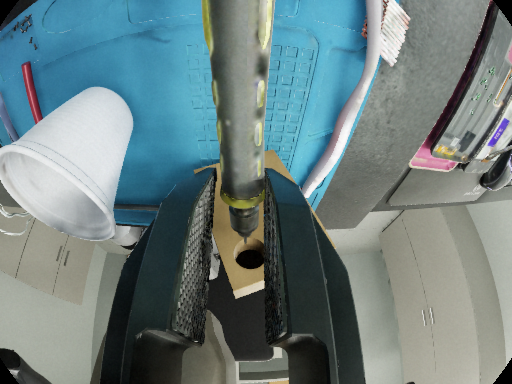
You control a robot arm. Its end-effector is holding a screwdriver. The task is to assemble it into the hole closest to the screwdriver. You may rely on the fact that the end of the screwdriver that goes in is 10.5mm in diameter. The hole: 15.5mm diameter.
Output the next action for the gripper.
Swing the screwdriver's rear end 13° toward the camera, pivoting on its leading end. Move the screwdriver 2 mm right. Then slide it straight in.
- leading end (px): (245, 243)
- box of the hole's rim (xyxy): [233, 237, 267, 269]
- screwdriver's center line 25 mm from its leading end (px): (243, 198)
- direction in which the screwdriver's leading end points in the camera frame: [-0.01, 0.77, 0.64]
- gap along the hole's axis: 10 mm
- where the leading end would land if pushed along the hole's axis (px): (245, 252)
